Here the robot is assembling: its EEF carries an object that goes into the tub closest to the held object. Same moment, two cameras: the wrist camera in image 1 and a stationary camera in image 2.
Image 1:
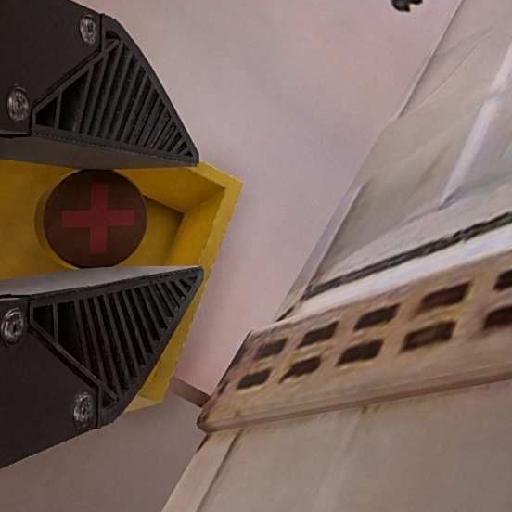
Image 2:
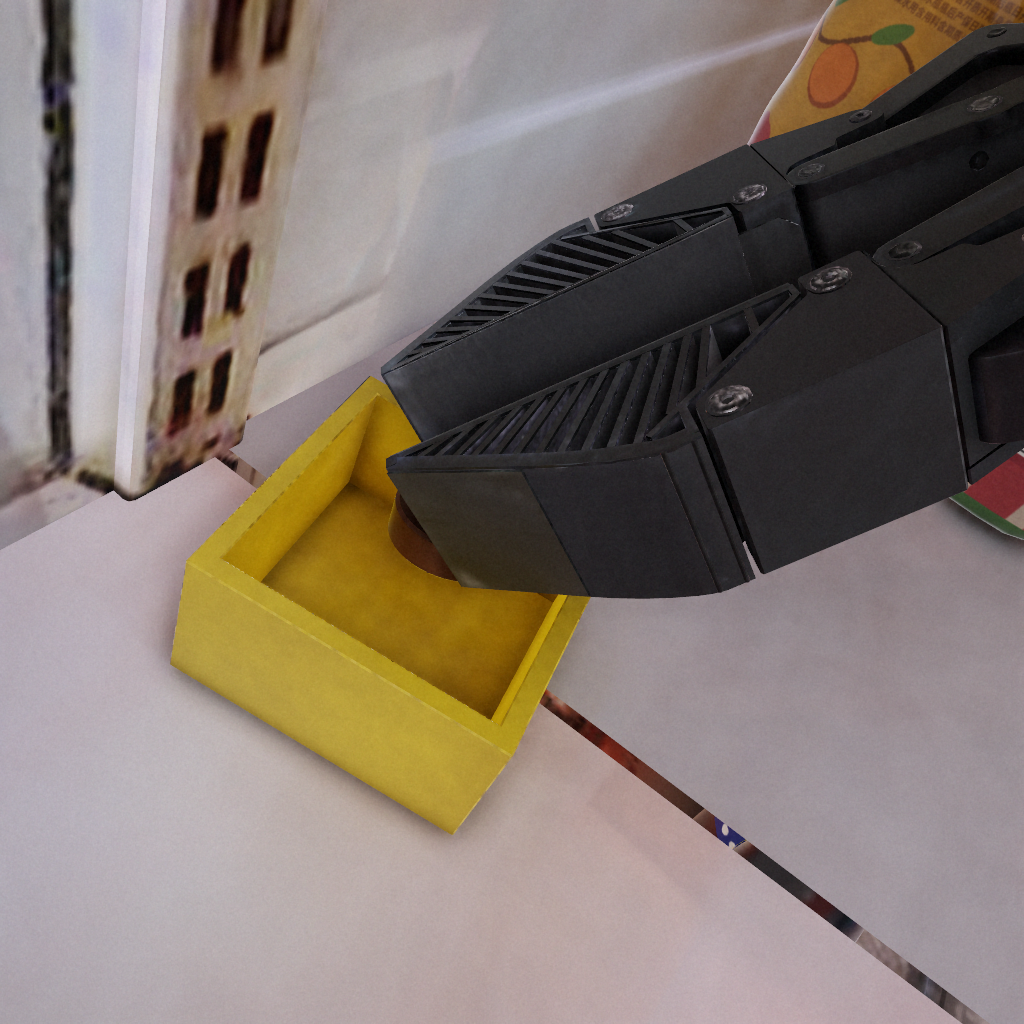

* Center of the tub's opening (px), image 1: (92, 235)
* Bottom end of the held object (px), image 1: (87, 219)
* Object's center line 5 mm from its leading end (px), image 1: (95, 218)
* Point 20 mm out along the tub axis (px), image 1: (123, 214)
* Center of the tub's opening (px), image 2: (432, 540)
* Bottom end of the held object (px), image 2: (452, 540)
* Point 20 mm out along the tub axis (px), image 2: (465, 466)
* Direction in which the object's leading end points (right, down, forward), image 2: [-0.29, 0.78, 0.55]
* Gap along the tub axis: 4.4 mm
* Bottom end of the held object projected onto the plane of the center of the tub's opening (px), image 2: (444, 555)
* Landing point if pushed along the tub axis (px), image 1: (80, 223)
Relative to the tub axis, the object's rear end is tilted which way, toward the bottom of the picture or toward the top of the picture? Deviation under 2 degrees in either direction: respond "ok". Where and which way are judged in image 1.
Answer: Down
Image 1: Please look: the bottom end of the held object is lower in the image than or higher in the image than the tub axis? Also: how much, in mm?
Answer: Higher, 2.3 mm
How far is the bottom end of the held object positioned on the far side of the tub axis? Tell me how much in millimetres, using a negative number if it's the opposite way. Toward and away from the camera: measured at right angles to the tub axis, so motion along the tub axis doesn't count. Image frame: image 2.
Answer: -2.0
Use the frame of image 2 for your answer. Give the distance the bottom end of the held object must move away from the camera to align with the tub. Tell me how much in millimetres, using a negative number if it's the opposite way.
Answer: 2.0
